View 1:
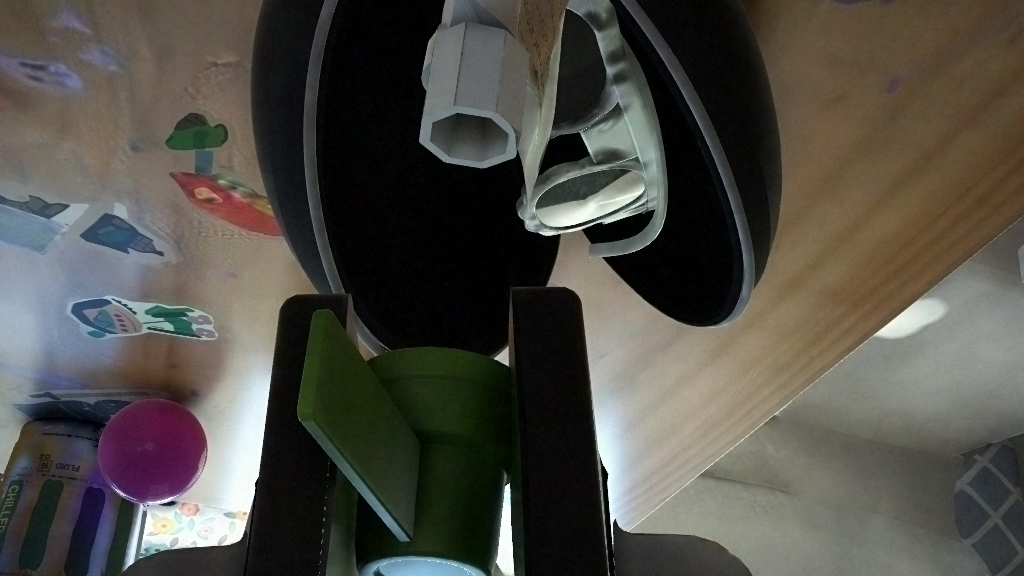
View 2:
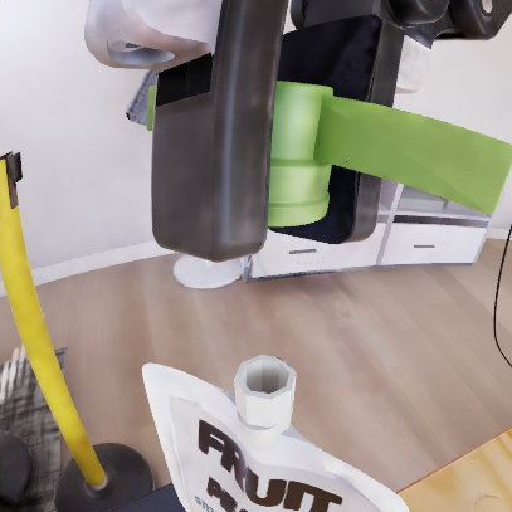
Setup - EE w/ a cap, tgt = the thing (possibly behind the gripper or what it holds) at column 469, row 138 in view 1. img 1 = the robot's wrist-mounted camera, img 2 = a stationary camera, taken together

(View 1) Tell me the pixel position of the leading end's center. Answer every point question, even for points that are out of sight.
(440, 386)
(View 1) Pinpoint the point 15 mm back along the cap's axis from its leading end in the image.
(426, 526)
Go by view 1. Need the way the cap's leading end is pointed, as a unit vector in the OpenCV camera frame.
[0.05, -0.85, 0.53]
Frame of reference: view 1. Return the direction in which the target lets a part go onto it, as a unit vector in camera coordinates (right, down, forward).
[0.09, -0.88, 0.47]
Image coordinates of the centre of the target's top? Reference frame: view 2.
(265, 375)
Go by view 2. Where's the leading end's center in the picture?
(268, 208)
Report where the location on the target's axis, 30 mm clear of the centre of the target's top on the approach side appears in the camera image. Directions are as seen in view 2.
(276, 236)
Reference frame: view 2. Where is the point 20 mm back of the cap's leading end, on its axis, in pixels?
(286, 81)
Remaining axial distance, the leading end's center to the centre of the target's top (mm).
33.4 mm
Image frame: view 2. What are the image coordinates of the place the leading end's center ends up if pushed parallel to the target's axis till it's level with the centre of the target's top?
(257, 365)
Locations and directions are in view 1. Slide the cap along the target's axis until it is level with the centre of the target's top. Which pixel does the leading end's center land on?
(474, 121)
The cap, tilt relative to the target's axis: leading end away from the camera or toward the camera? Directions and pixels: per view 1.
away
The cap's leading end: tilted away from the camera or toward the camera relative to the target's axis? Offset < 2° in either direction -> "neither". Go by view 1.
away
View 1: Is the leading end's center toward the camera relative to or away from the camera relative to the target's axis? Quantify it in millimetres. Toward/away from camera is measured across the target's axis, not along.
toward, 3.5 mm
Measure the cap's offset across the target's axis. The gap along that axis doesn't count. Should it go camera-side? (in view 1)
No.
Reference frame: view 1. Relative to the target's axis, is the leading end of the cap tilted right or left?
left
